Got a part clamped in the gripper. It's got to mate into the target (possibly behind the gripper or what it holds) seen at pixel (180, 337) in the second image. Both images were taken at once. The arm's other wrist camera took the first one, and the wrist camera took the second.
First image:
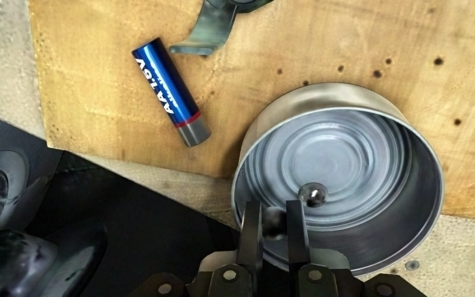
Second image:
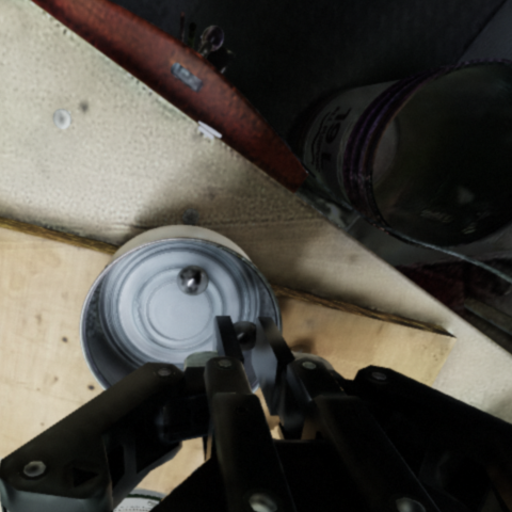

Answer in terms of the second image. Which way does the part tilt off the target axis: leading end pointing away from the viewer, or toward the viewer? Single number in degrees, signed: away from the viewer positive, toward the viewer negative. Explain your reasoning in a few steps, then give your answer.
If it were straight, the part would be seen about 27° from end-on
It's seen about 38° from end-on
Its tail end leans 38 - 27 = 11° away from the viewer, so its leading end points toward the viewer
Answer: -11
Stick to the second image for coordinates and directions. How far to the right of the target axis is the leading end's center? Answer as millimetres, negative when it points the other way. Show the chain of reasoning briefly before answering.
Leading end at [241, 334], target at [180, 337]
Gap along the axis ≈ 5.6 mm
Pushed straight in, it lands at [240, 329]
Its miss has a component of 60.6 px to the right
Scale that way ≈ 2.38 px/mm
Offset = 60.6 / 2.38 = 25.5 mm
Answer: 25.5
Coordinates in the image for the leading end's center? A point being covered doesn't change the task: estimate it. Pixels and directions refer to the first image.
[274, 222]
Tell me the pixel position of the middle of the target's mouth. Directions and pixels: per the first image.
[334, 203]
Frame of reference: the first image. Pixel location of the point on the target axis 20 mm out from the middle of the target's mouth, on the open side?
[341, 234]
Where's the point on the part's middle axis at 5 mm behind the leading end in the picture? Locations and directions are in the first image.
[273, 227]
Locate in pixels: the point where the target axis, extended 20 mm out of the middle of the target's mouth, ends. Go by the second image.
[180, 360]
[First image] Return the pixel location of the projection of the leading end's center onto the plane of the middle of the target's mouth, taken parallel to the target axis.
[274, 214]
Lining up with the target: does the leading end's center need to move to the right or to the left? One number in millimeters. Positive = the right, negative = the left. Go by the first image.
25.3
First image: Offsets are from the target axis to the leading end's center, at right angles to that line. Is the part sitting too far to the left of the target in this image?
Yes
